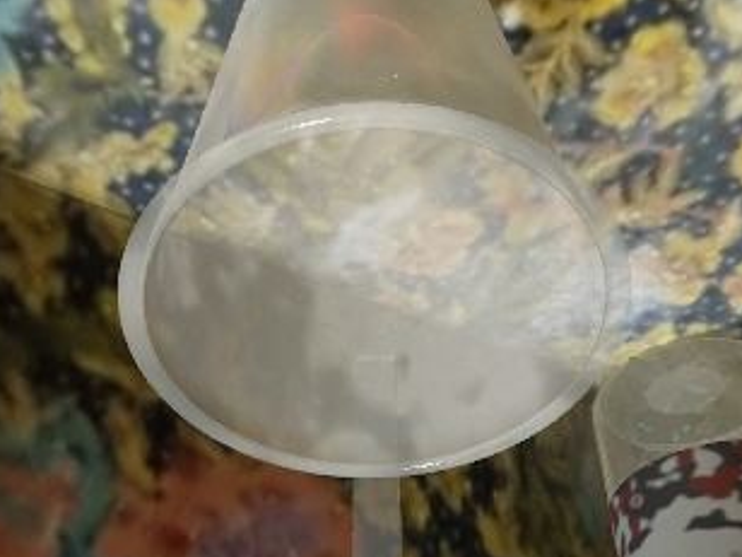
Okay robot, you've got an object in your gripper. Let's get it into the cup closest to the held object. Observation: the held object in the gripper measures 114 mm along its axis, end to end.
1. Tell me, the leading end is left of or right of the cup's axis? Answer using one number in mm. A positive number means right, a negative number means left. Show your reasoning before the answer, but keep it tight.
Leading end at (375,355), cup at (375,335)
Gap along the axis ≈ 1.8 mm
Pushed straight in, it lands at (374,347)
Its miss has a component of 1.6 px left
Scale that way ≈ 6.01 px/mm
Offset = 1.6 / 6.01 = 0.3 mm
Answer: -0.3
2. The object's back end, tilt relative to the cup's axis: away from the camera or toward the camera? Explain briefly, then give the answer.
If it were straight, the object would be seen about 47° from end-on
It's seen about 52° from end-on
Its back end leans 52 - 47 = 5° away from the camera, so its leading end points toward the camera
Answer: away
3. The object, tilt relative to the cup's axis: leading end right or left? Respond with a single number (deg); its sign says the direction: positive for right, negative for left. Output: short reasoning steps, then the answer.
Leading end at (375,355)
30 mm back along its center line: (377,515)
If it were straight, that would be at (380,505)
The difference has a component of 3.5 px left
At about 6.76 px/mm, that's 3.5 / 6.76 = 0.5 mm
Its back end leans asin(0.5 / 30) = 1° that way, so its leading end points right
Answer: 1
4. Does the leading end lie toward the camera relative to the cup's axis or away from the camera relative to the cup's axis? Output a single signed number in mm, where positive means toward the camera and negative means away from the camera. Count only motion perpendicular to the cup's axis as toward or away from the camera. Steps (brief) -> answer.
Leading end at (375,355), cup at (375,335)
Gap along the axis ≈ 1.8 mm
Pushed straight in, it lands at (374,347)
Its miss has a component of 12.6 px away from the camera
Scale that way ≈ 4.22 px/mm
Offset = 12.6 / 4.22 = 3.0 mm
Answer: -3.0
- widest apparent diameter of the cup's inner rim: 466 px
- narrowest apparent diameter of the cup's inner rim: 336 px
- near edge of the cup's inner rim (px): (368,130)
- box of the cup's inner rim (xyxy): [143, 131, 607, 469]
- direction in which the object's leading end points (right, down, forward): [-0.01, -0.85, 0.52]
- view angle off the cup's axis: 45°
